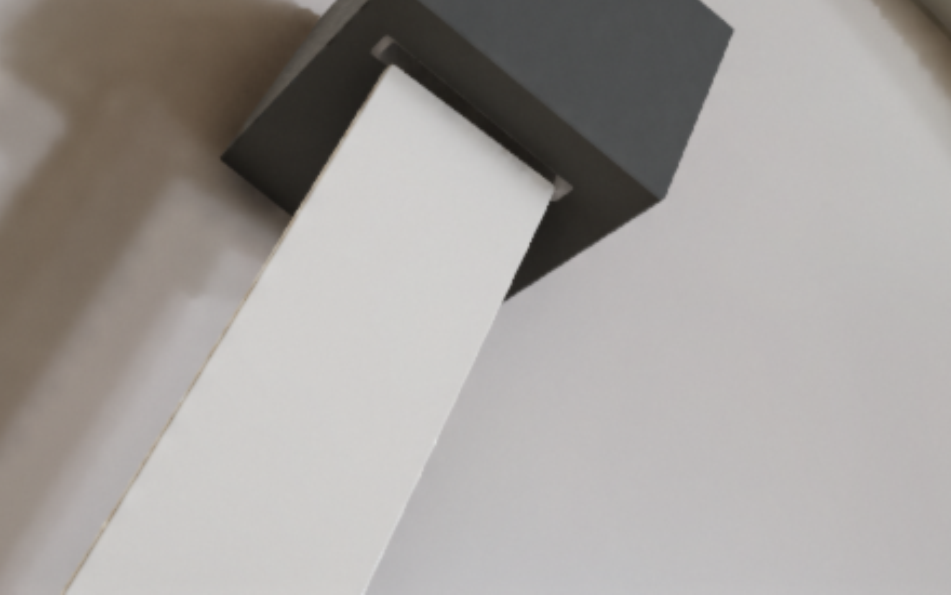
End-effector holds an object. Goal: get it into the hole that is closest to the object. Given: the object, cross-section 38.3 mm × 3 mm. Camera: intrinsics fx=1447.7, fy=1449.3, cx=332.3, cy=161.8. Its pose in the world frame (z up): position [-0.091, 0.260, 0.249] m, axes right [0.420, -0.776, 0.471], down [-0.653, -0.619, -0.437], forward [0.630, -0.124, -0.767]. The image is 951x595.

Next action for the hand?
It's lined up and straight, so slide it straight in.
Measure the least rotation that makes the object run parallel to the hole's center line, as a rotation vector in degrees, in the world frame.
[0, 1, -1]
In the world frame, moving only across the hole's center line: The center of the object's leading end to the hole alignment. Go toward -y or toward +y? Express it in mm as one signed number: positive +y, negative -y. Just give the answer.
1
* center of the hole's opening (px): (471, 120)
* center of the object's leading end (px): (471, 127)
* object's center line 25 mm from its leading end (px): (419, 223)
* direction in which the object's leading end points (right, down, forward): [0.42, -0.68, 0.61]
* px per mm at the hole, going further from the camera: 3.8
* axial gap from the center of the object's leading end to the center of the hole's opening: 1 mm
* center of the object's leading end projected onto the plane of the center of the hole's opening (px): (473, 123)
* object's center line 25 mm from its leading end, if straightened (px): (419, 220)
